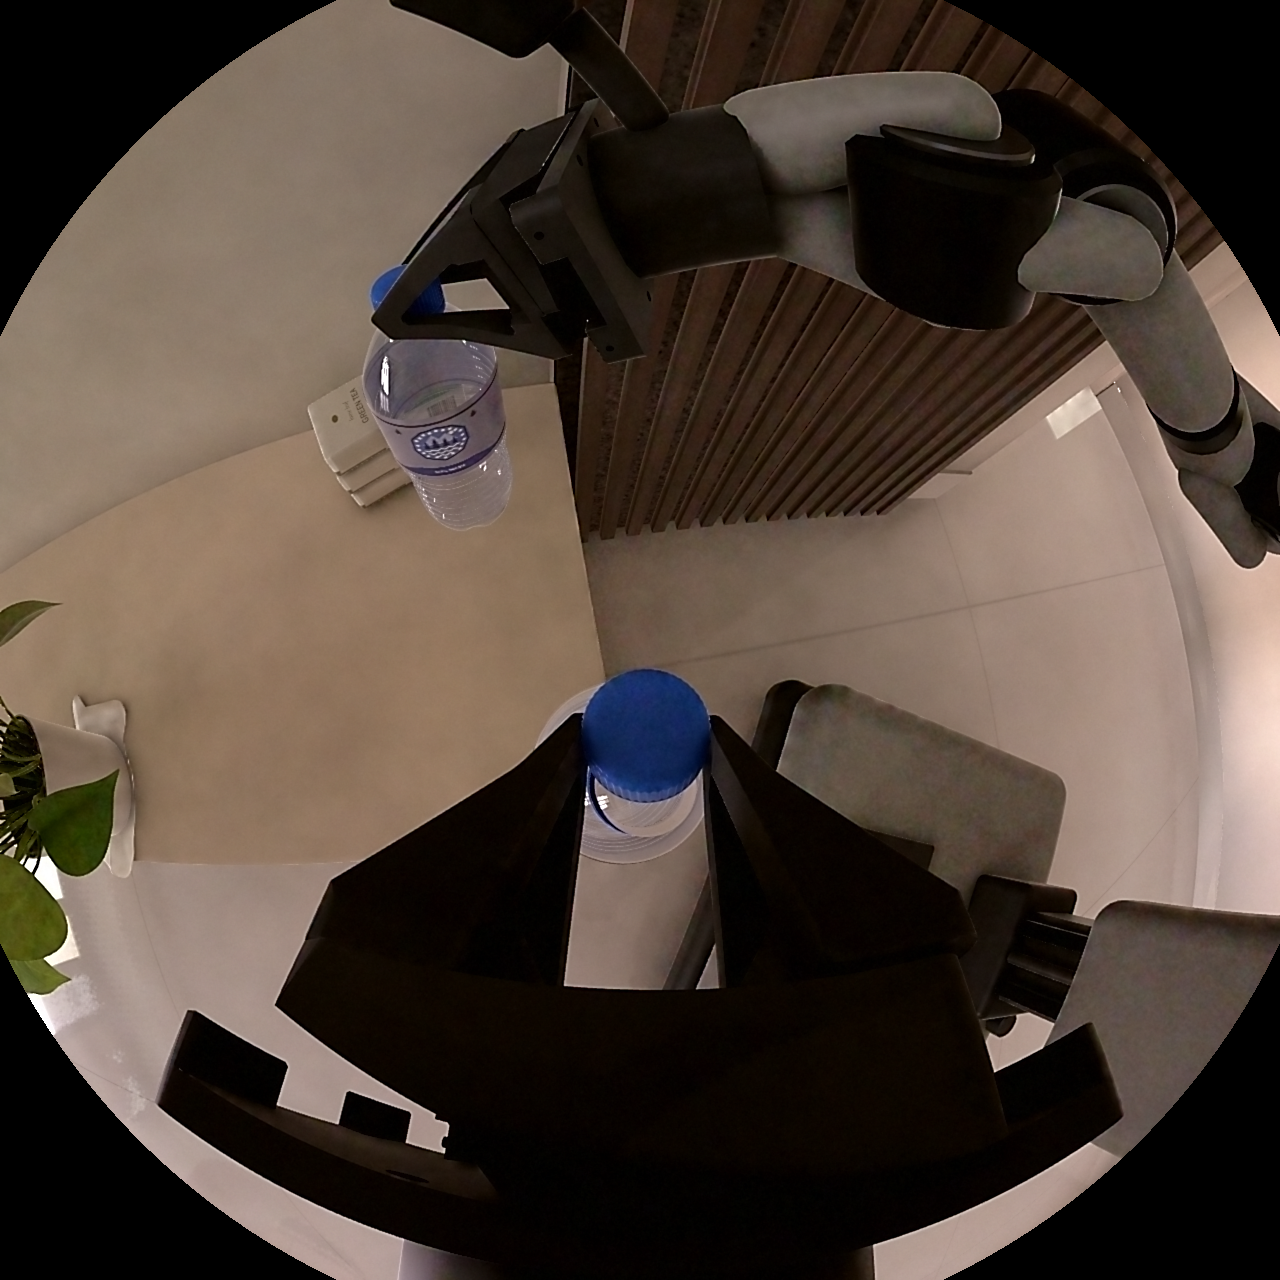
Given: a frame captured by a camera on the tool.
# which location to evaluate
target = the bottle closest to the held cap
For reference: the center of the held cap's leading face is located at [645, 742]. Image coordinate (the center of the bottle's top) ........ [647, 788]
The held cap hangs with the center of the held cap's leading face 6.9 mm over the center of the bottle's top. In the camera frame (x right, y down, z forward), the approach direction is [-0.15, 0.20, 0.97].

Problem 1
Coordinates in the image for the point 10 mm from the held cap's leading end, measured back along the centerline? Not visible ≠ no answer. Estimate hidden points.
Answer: [645, 730]

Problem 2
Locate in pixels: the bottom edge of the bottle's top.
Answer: [647, 837]

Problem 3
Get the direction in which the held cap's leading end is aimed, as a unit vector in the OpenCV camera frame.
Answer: [0.01, 0.46, 0.89]

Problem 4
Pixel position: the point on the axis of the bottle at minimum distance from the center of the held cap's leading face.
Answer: [652, 790]

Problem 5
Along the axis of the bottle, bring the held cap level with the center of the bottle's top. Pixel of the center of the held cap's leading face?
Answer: [641, 742]

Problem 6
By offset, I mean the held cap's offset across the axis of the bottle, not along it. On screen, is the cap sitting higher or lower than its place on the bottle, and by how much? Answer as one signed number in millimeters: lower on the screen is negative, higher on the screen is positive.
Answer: +11.8 mm

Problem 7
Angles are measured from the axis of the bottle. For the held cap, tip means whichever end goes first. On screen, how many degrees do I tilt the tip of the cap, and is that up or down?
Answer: 16°, up

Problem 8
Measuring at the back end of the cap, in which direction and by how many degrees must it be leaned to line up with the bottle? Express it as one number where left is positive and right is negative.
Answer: -8°

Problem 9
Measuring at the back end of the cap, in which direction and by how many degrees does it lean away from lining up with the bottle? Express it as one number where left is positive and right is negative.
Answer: +8°

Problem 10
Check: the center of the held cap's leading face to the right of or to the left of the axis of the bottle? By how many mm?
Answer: left, 1.6 mm

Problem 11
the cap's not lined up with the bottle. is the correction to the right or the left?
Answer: to the right
